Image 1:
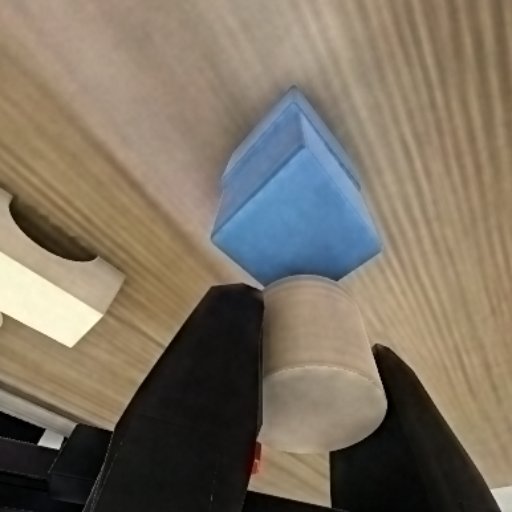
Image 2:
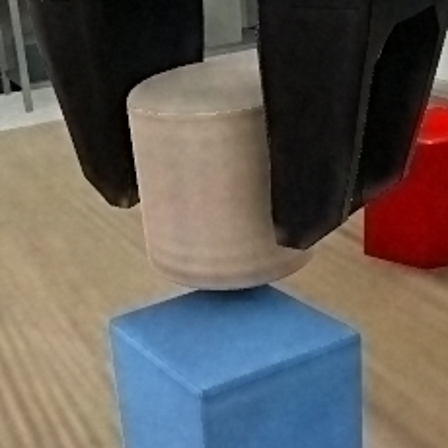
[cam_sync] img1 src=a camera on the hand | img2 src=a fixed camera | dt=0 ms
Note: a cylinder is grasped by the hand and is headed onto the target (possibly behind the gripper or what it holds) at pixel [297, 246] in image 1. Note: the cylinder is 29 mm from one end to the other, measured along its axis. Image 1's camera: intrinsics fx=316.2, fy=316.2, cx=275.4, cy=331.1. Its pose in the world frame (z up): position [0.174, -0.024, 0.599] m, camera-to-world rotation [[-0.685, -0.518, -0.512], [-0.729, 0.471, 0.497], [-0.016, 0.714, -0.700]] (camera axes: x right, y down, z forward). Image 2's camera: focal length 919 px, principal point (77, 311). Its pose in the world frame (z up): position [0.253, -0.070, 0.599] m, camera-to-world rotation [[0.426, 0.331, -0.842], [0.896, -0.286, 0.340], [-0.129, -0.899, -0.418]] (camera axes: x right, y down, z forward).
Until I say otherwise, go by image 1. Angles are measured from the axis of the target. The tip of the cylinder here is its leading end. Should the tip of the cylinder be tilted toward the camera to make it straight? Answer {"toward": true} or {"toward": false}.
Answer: {"toward": true}
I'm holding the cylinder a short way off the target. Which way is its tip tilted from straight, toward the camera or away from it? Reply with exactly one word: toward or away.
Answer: away
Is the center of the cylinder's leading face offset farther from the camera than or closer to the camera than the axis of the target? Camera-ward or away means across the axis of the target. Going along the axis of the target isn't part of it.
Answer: farther
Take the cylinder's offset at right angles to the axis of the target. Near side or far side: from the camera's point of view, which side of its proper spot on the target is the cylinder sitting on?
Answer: Far side
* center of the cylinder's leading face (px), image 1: (302, 321)
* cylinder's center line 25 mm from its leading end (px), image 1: (309, 398)
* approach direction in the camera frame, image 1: [0.02, -0.71, 0.70]
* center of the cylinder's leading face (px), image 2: (232, 251)
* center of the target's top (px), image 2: (227, 322)
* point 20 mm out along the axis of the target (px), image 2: (218, 200)
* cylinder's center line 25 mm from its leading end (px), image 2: (219, 110)
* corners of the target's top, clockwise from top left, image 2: (102, 317), (248, 269), (366, 329), (199, 390)
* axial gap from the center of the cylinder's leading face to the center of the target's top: 4 mm
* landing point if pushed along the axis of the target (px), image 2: (233, 272)
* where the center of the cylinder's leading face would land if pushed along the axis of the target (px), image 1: (301, 311)
